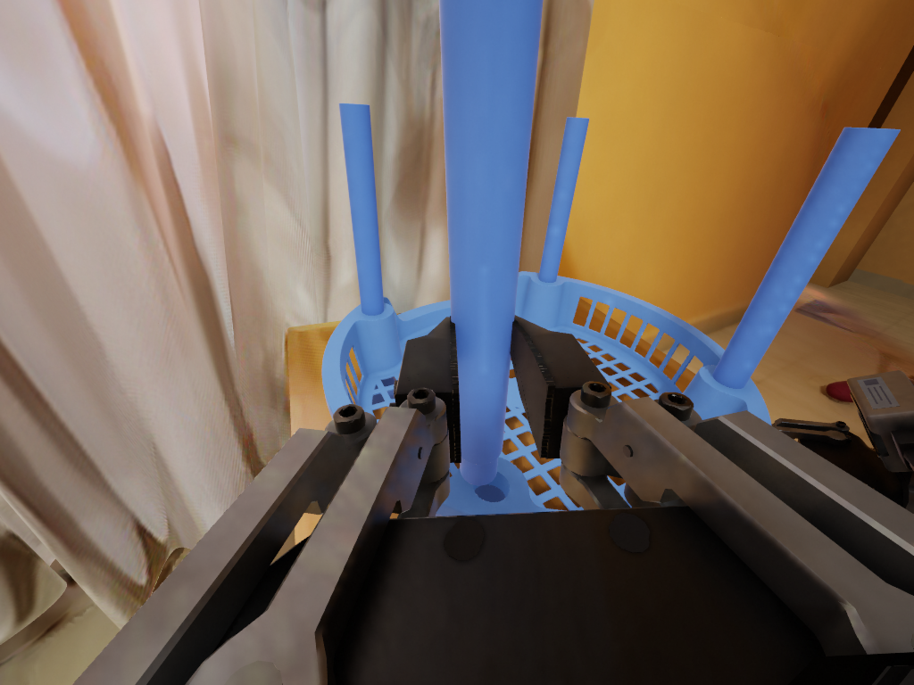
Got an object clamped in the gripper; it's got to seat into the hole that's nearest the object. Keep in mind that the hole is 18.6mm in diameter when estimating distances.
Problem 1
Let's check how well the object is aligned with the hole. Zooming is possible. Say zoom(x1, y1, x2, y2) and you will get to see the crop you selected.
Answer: zoom(380, 380, 600, 600)
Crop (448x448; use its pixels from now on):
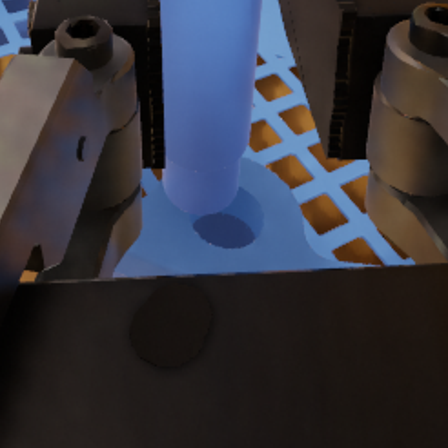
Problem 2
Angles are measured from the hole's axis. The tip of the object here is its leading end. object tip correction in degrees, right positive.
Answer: -3
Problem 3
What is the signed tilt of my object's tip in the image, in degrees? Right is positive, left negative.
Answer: 3°
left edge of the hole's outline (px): [189, 208]
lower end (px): [200, 182]
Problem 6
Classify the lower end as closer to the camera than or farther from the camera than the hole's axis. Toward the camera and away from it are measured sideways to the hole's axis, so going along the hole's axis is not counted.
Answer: closer
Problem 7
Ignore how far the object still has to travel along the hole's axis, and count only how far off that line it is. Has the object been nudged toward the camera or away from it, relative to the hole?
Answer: Toward it
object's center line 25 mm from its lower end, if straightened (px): [209, 108]
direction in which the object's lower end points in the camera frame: [0.02, 0.79, 0.61]
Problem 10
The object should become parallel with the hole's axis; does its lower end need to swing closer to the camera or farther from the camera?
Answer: closer
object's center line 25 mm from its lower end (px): [202, 116]
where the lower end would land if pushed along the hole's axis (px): [196, 221]
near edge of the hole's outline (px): [222, 247]
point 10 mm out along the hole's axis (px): [230, 189]
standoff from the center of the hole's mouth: 14.7 mm
